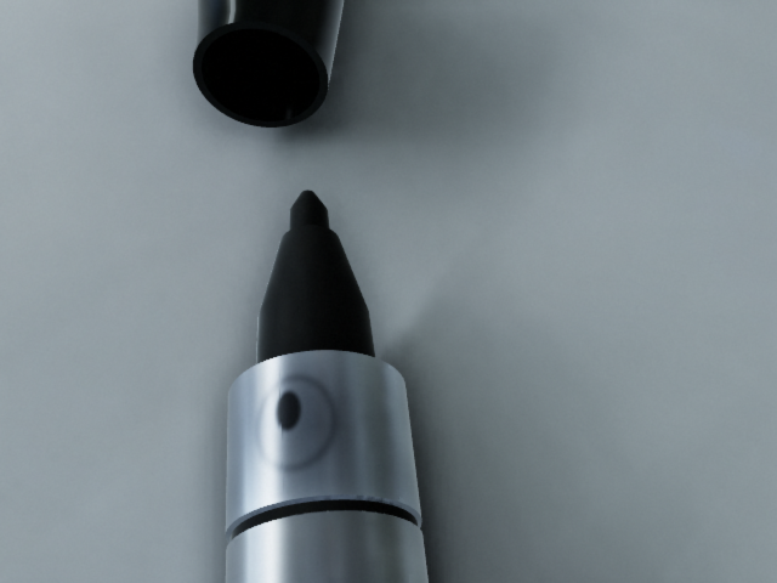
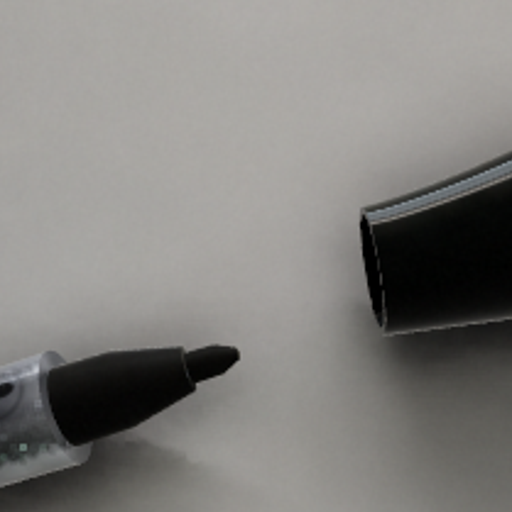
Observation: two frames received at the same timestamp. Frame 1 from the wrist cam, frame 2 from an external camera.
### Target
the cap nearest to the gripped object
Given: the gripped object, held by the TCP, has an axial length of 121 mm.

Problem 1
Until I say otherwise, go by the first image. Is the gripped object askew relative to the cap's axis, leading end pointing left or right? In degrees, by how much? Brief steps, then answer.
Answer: Leading end at [307, 193]
30 mm back along its center line: [321, 461]
If it were straight, that would be at [275, 462]
The difference has a component of 45.0 px right
At about 12.0 px/mm, that's 45.0 / 12.0 = 3.8 mm
Its tail end leans asin(3.8 / 30) = 7° that way, so its leading end points left
Answer: 7 degrees left
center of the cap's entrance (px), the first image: [261, 77]
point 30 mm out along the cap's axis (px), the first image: [222, 288]
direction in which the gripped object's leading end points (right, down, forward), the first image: [-0.10, -0.82, 0.57]
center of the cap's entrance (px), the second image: [372, 271]
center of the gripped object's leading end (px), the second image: [240, 352]
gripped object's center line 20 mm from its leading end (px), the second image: [93, 398]
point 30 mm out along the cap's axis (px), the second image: [136, 319]
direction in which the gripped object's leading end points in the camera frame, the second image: [0.94, -0.29, -0.19]
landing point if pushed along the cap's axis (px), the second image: [383, 326]
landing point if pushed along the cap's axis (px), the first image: [320, 82]
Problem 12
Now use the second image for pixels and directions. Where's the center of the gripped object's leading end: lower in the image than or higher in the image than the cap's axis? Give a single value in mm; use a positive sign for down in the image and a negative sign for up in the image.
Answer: 6.7
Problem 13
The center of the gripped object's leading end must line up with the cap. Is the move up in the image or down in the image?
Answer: up
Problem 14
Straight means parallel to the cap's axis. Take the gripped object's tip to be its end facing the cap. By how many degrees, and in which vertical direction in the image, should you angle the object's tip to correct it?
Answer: 7° down
